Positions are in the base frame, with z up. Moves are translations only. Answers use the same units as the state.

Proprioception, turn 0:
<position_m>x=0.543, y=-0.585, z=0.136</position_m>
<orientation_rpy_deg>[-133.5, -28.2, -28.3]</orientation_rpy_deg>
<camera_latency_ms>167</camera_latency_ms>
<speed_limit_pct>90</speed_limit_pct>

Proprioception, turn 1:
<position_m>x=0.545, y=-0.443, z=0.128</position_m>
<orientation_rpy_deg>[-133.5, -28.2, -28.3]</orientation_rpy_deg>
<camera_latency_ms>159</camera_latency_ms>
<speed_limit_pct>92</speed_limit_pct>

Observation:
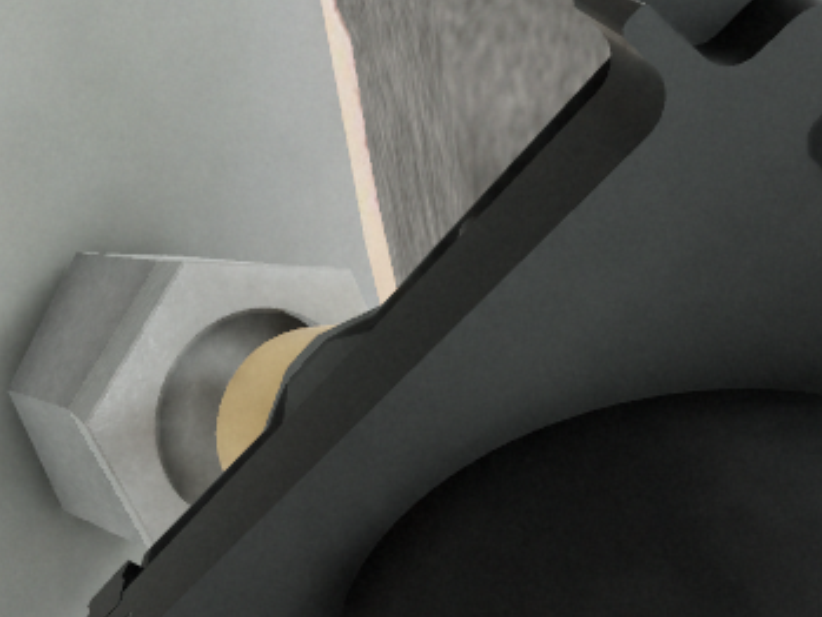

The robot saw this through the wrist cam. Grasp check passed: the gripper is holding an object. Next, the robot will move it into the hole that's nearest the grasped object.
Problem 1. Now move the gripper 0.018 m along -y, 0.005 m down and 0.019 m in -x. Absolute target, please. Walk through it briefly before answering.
Now at x=0.545, y=-0.443, z=0.128
Move by x=-0.019, y=-0.018, z=-0.005
x: 0.545 - 0.019 = 0.526
y: -0.443 - 0.018 = -0.461
z: 0.128 - 0.005 = 0.123
Answer: x=0.526, y=-0.461, z=0.123

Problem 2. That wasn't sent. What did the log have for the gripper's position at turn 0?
x=0.543, y=-0.585, z=0.136

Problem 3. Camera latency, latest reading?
159 ms
